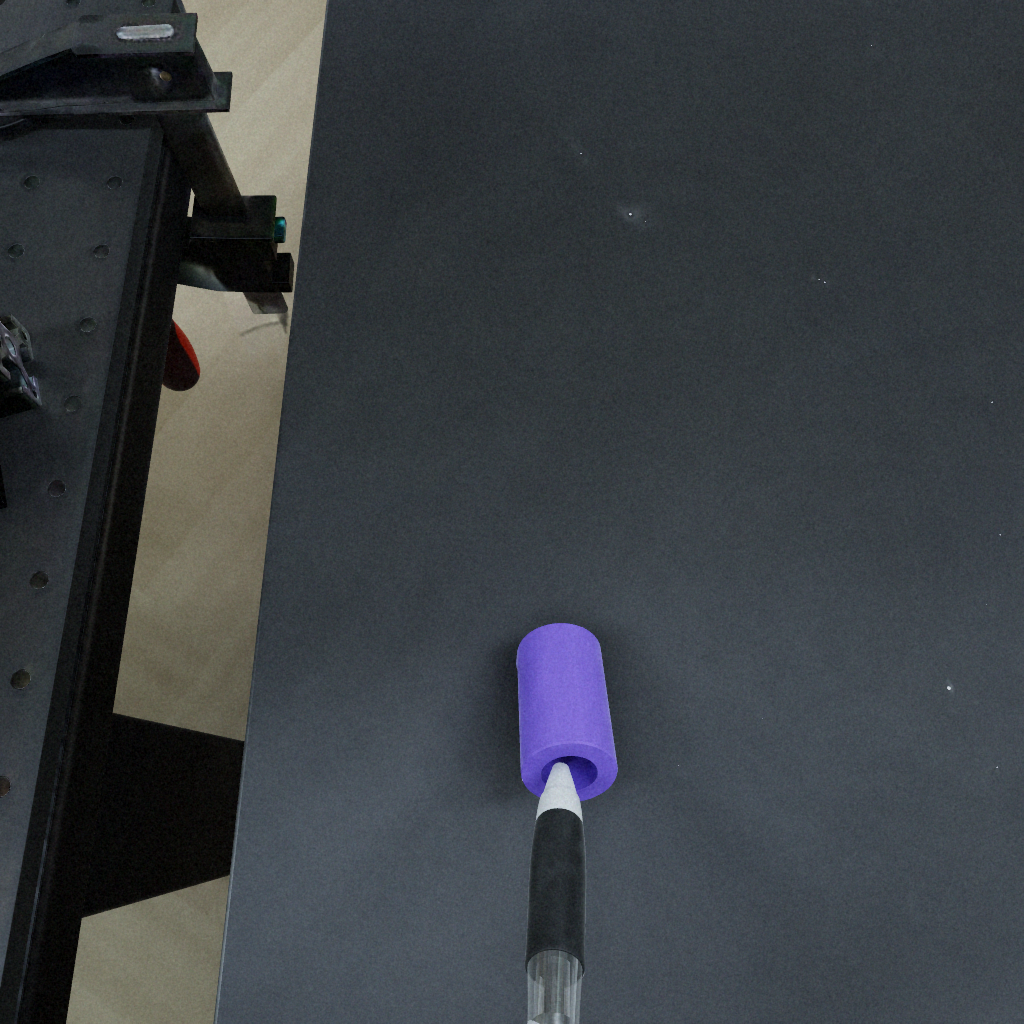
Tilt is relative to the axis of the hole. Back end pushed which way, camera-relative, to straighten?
Away from the camera.
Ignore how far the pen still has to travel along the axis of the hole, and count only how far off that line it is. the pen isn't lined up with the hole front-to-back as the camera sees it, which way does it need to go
back, away from the camera
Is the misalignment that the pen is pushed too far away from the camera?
No
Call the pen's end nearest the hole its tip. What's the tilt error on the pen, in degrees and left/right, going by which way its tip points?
4.1° right
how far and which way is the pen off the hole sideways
2.0 mm left
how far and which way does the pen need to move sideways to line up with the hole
2.0 mm right
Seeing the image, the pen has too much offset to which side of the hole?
The left
